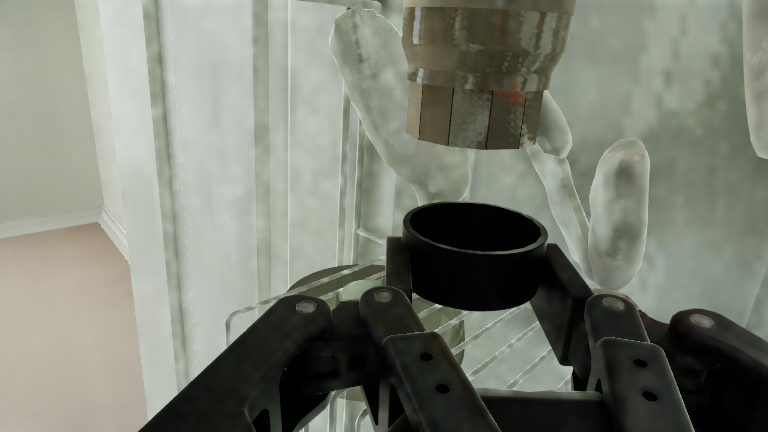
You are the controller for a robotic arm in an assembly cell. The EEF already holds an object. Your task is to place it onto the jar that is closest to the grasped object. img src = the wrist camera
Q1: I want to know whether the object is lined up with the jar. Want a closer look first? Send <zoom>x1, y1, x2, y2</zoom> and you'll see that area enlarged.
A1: <zoom>390, 70, 650, 330</zoom>
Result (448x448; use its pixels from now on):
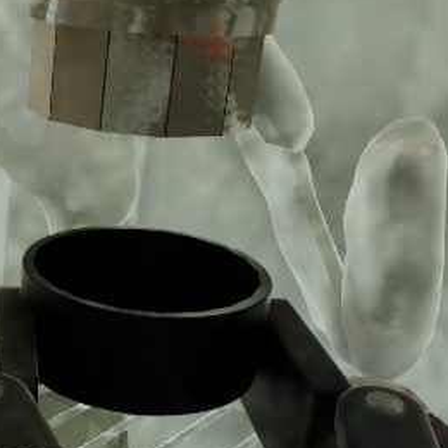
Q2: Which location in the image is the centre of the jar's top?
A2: (138, 113)
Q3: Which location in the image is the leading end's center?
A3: (144, 265)
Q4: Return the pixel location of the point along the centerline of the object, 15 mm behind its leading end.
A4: (136, 339)
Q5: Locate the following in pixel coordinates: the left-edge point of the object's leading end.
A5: (23, 253)
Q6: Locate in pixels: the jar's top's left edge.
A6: (29, 103)
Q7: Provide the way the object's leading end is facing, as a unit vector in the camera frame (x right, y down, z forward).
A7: [0.03, -0.93, -0.36]
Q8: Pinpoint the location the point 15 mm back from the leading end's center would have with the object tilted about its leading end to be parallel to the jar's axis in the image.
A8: (135, 339)
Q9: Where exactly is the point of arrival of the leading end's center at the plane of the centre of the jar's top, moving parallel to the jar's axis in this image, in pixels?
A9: (163, 122)
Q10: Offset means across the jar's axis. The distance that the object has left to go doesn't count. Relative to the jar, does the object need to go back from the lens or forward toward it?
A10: Back from the lens, 5 mm.
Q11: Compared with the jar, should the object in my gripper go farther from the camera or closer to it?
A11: It should go farther from the camera.
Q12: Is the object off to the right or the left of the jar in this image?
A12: The right
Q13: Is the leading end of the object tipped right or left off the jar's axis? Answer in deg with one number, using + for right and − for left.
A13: -1
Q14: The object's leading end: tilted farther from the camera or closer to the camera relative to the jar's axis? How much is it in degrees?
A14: closer, 1 deg
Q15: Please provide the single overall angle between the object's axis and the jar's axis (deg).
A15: 1 deg
